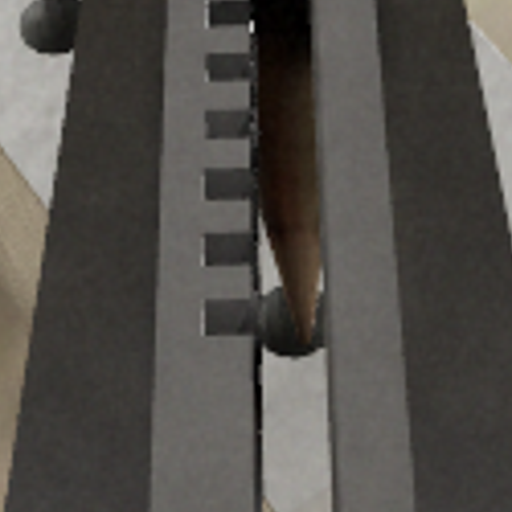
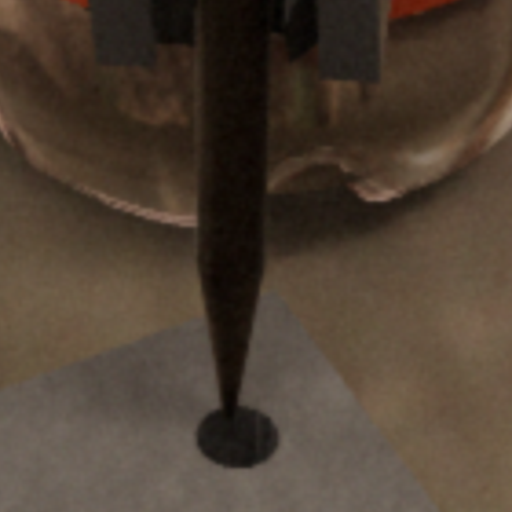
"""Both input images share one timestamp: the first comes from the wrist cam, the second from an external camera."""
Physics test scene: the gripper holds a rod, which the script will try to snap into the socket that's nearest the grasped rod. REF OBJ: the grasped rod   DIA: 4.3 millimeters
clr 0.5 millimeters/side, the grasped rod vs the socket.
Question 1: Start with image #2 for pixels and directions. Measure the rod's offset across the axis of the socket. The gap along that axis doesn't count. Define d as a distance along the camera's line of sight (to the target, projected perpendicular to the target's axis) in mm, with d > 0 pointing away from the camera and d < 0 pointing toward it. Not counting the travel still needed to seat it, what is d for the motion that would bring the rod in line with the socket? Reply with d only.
-1.6
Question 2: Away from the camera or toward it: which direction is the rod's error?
Away from the camera.
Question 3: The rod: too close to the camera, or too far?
Too far
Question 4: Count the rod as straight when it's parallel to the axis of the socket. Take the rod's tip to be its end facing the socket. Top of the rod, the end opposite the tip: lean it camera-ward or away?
Away
